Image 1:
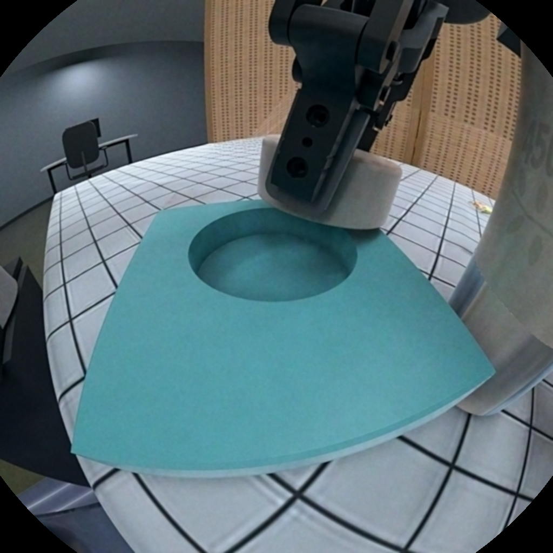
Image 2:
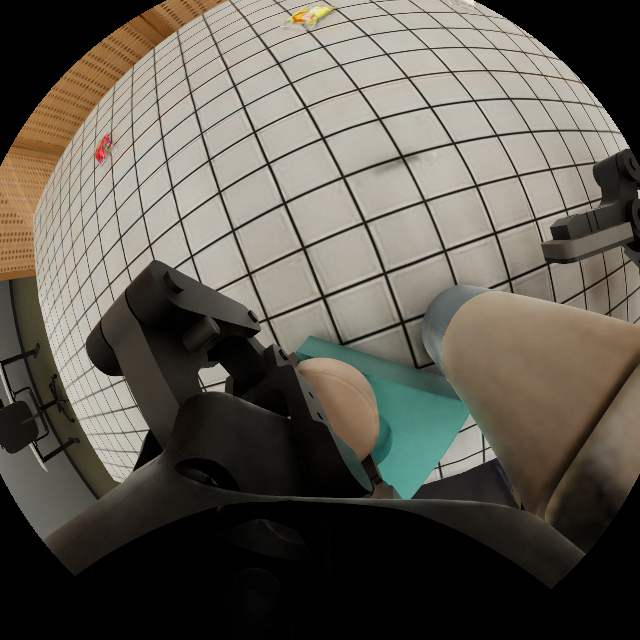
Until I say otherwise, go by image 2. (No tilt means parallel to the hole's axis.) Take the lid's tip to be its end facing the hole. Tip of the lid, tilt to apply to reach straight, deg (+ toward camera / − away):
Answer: 7°
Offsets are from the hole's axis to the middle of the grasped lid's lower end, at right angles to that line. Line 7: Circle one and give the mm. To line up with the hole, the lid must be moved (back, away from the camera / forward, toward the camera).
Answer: Back, away from the camera, 30.4 mm
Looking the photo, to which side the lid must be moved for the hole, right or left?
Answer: Right
